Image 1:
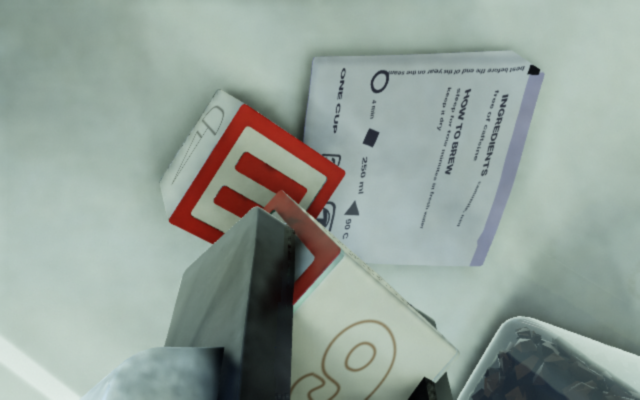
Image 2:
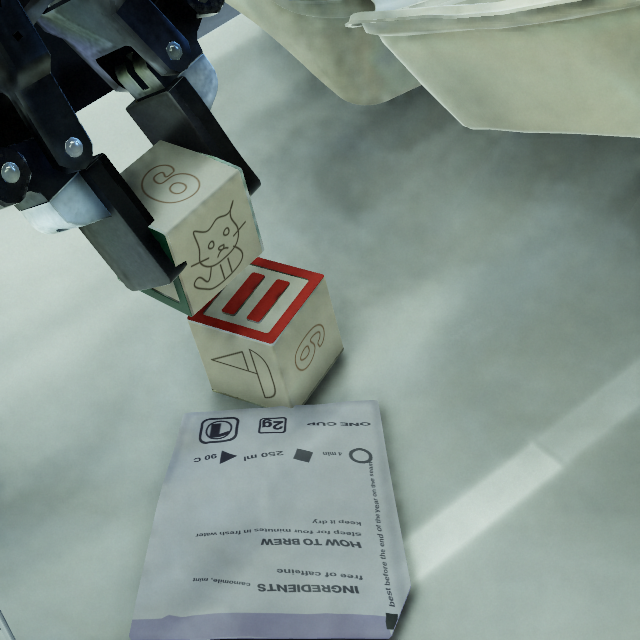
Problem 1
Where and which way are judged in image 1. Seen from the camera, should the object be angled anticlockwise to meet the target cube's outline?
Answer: Yes
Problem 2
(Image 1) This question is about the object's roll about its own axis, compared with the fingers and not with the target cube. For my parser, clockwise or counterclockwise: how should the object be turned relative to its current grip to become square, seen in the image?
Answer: counterclockwise
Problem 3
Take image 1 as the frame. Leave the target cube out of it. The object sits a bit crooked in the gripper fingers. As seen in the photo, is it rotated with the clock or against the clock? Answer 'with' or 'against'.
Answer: with
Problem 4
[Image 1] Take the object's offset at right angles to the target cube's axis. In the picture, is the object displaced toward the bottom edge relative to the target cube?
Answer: Yes
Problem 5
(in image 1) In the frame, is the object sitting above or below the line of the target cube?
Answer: Below
